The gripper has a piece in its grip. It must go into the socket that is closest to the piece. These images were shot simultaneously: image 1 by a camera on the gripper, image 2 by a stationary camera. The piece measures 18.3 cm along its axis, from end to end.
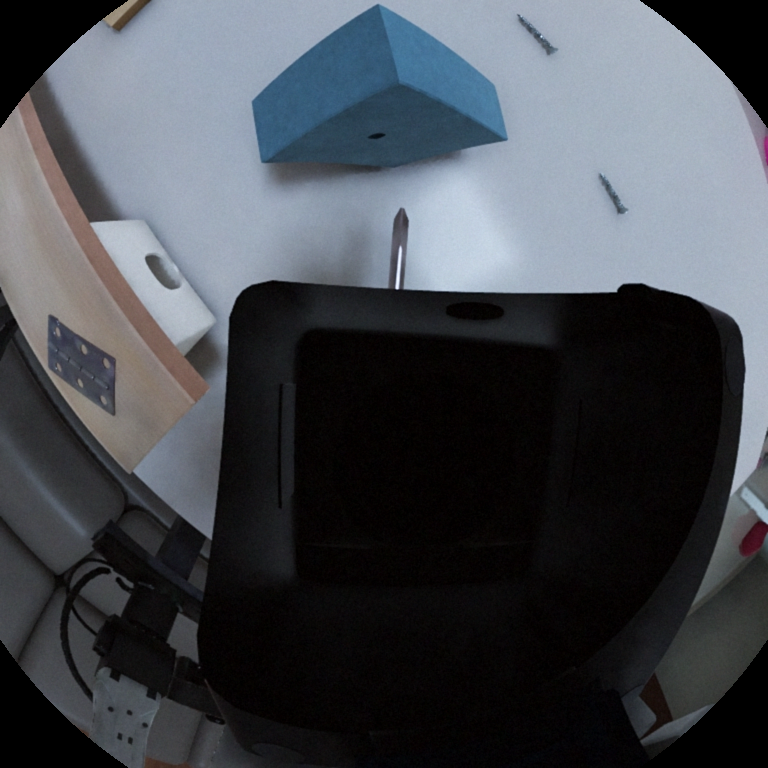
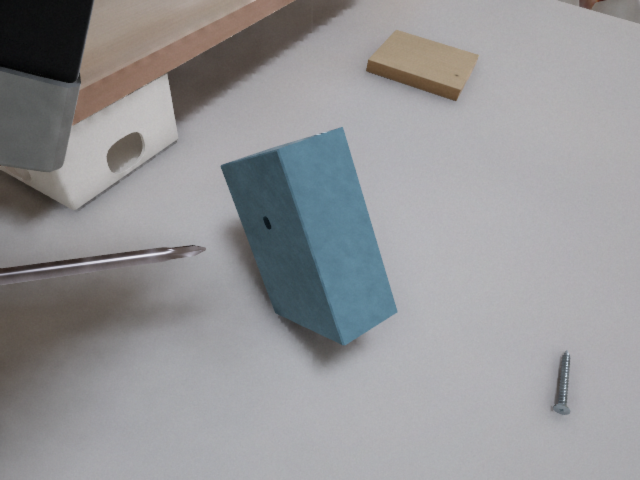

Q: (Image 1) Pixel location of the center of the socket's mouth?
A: [376, 136]
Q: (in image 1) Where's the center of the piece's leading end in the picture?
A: [402, 207]
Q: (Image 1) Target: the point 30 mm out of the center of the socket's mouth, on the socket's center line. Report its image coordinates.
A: [392, 218]
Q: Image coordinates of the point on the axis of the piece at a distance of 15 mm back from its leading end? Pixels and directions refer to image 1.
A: [398, 253]
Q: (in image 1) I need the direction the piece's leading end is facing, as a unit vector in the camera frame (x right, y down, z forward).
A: [0.07, -0.94, -0.32]
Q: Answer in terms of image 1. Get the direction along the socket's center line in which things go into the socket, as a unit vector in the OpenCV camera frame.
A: [-0.17, -0.89, -0.42]
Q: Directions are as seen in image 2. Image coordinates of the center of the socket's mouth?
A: [267, 222]
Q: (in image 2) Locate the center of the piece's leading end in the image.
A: [205, 248]
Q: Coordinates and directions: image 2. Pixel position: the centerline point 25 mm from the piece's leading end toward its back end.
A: [129, 259]
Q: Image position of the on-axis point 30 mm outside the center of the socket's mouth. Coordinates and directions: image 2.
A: [195, 253]
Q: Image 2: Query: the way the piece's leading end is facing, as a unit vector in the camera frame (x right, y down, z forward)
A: [0.91, -0.13, 0.40]
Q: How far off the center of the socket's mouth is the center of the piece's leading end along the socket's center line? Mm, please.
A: 27.3 mm
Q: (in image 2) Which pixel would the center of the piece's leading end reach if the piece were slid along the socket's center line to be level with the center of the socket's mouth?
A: [271, 220]
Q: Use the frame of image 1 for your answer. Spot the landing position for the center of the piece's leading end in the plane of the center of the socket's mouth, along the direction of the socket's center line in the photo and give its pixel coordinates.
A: [387, 130]
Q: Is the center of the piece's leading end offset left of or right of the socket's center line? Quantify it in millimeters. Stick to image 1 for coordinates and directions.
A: 3.7 mm right
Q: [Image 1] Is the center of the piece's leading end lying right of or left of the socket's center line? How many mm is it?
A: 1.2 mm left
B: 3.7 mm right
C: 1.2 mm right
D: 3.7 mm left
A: B
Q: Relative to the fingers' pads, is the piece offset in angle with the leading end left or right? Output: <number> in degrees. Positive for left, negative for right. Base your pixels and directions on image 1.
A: -0.3
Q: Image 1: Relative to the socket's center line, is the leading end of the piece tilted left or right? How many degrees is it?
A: 13.8 deg right
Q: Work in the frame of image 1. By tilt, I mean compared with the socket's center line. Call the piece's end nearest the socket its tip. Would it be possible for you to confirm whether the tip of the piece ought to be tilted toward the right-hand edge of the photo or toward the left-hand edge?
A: It ought to be tilted toward the left-hand edge.
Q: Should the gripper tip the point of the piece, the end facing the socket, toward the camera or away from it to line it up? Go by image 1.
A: Toward the camera
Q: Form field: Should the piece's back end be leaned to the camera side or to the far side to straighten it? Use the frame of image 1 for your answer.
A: The back end should be leaned 7.8° to the far side.
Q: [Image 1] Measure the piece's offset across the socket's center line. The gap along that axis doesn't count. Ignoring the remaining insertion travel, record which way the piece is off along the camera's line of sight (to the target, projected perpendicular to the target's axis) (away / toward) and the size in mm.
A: Toward, 4.2 mm
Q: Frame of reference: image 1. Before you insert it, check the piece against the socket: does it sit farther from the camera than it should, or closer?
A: Closer
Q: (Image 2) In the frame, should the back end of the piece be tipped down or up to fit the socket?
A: down
